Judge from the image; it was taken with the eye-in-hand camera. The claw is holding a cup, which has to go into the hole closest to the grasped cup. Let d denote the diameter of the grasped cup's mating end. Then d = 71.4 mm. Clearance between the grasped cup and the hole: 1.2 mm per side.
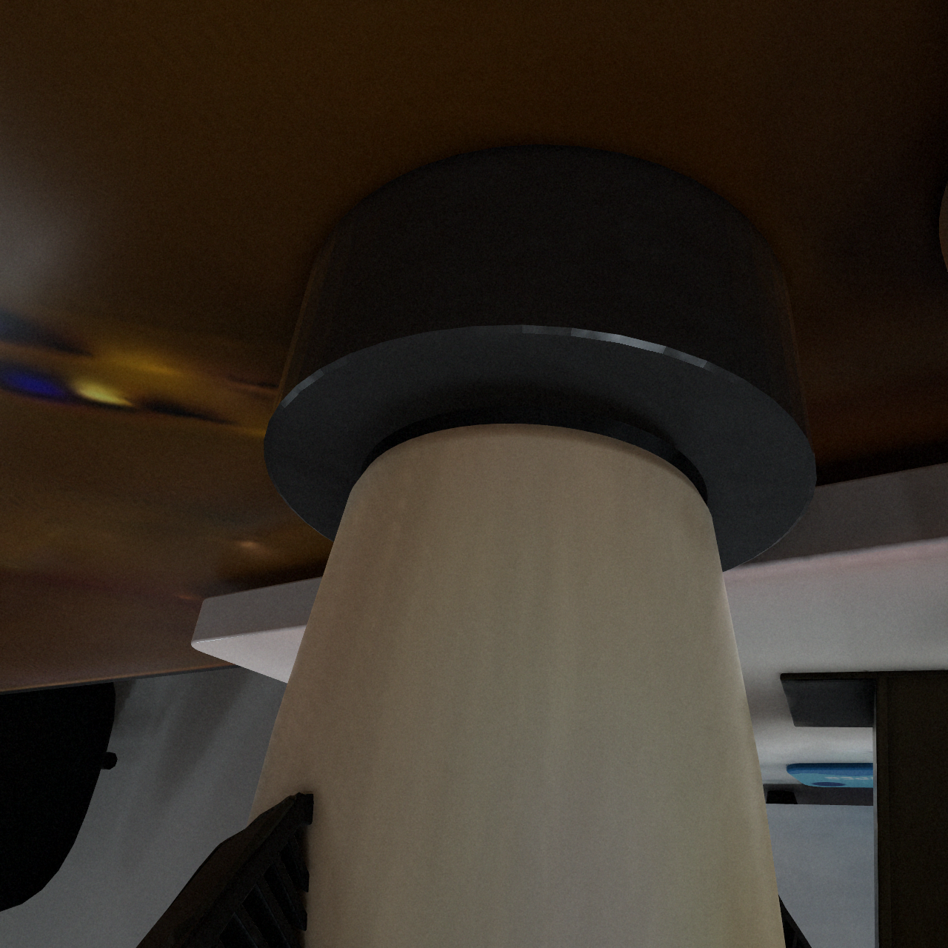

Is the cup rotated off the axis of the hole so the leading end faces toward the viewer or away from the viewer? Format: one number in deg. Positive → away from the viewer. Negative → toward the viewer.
-1

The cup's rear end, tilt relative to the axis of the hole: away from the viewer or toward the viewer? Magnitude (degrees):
1° away

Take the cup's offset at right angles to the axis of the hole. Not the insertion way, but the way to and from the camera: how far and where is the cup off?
14.7 mm too close to the camera

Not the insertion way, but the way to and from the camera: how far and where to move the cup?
14.7 mm farther from the camera
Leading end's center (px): x=527, y=508
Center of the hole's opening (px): x=529, y=505
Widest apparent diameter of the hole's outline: 348 px
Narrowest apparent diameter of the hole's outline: 164 px
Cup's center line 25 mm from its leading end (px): x=519, y=634
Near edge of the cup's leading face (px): x=533, y=416
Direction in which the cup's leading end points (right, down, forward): [0.09, -0.87, 0.48]
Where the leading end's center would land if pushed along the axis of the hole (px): x=530, y=470
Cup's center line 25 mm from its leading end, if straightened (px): x=519, y=633
